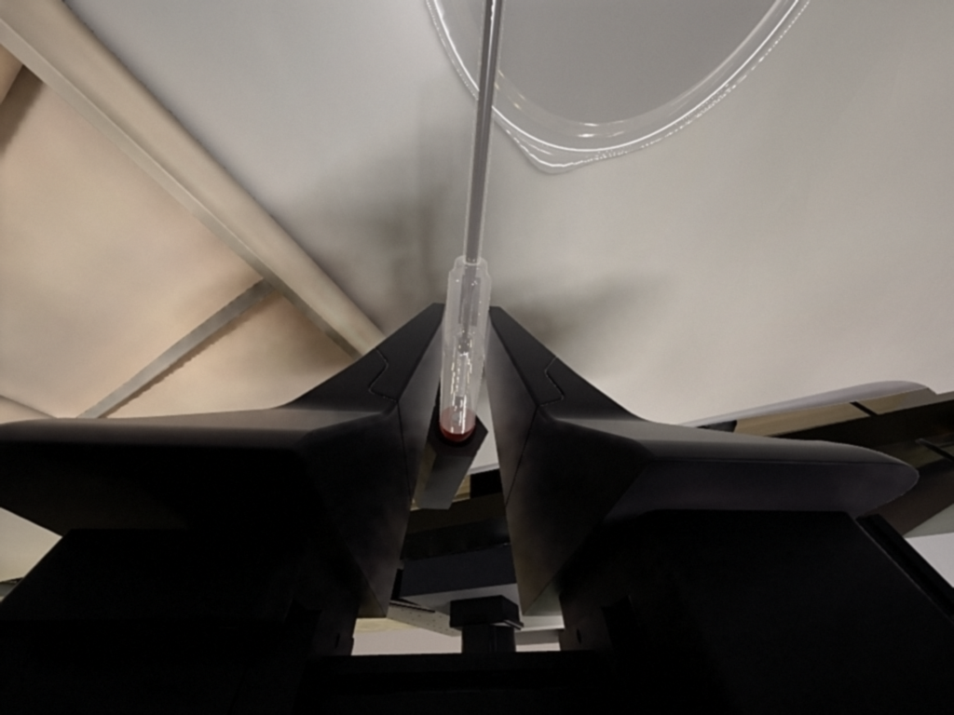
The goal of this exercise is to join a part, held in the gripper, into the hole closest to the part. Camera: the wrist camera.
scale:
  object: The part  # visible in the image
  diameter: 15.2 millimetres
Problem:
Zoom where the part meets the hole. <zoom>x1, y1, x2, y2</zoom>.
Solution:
<zoom>380, 340, 530, 490</zoom>
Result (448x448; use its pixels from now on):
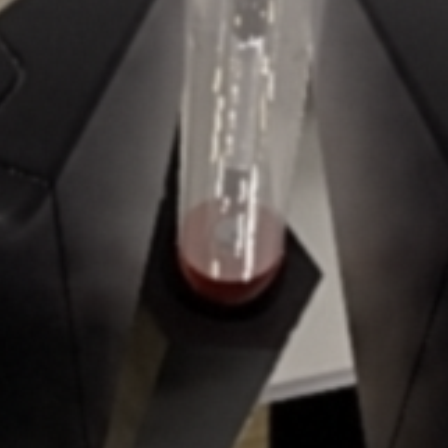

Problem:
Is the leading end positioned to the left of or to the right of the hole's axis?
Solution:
Right

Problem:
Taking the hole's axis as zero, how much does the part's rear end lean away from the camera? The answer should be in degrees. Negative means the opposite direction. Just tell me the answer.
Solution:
-3

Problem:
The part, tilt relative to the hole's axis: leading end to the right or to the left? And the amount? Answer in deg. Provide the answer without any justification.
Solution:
10° right

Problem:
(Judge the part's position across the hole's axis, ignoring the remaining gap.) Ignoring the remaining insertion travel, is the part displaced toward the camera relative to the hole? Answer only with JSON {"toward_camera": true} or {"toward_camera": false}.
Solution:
{"toward_camera": true}

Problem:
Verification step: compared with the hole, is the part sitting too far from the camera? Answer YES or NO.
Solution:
NO
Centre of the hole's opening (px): [223, 263]
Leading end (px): [228, 272]
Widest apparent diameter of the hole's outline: 130 px
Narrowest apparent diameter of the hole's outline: 107 px
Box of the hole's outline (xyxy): [158, 211, 286, 321]
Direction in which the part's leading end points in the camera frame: [-0.10, 0.76, 0.65]
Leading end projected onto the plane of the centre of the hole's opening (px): [224, 282]
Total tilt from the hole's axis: 10°
